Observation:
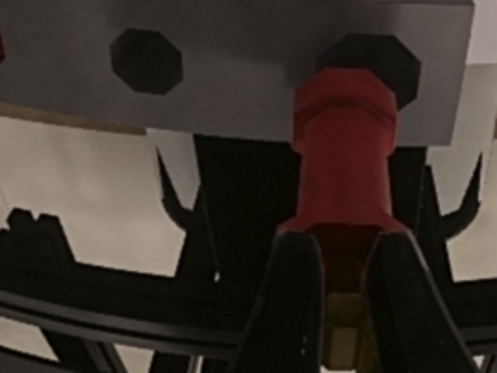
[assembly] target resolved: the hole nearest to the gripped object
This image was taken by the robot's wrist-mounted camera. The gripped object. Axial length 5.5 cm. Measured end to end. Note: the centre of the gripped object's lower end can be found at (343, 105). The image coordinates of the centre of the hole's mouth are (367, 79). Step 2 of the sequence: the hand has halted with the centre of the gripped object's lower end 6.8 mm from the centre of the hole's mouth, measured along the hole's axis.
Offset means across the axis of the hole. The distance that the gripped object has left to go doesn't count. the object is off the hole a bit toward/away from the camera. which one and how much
away, 1 mm
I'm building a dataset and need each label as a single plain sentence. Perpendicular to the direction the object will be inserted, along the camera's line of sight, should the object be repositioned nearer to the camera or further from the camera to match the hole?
It should be repositioned nearer to the camera.
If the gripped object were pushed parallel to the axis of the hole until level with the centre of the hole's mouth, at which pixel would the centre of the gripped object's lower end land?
(343, 86)
